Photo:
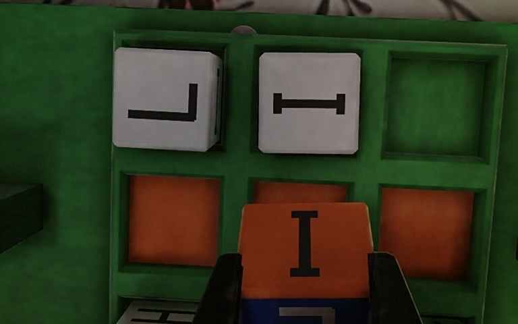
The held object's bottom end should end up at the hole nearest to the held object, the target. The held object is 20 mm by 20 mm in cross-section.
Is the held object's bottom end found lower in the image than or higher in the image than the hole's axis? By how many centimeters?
0.6 cm higher
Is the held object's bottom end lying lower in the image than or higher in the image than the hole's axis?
higher
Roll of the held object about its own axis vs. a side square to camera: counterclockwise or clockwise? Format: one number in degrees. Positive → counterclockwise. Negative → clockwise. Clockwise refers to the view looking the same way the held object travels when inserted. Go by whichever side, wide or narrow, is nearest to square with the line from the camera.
+0.9
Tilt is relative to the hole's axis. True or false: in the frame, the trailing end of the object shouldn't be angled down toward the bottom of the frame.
True
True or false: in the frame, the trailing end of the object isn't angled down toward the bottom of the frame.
False
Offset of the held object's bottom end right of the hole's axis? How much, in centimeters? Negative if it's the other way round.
0.0
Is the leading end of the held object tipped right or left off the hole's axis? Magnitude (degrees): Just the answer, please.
1.2° right
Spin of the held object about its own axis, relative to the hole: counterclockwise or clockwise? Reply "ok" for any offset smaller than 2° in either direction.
counterclockwise
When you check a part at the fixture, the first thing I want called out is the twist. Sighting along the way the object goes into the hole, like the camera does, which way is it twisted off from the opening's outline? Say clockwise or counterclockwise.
counterclockwise
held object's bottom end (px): (305, 245)
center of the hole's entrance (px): (298, 231)
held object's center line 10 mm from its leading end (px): (306, 289)
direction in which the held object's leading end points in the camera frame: [0.06, -0.57, 0.82]
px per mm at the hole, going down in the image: 4.3
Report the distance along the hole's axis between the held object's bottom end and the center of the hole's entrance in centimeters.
Hard to tell when looking along the axis: probably 3.1 to 4.6 cm. A look from the side would help.
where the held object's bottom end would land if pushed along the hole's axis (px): (300, 205)
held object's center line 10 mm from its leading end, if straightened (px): (308, 262)
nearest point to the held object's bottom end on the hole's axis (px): (303, 279)
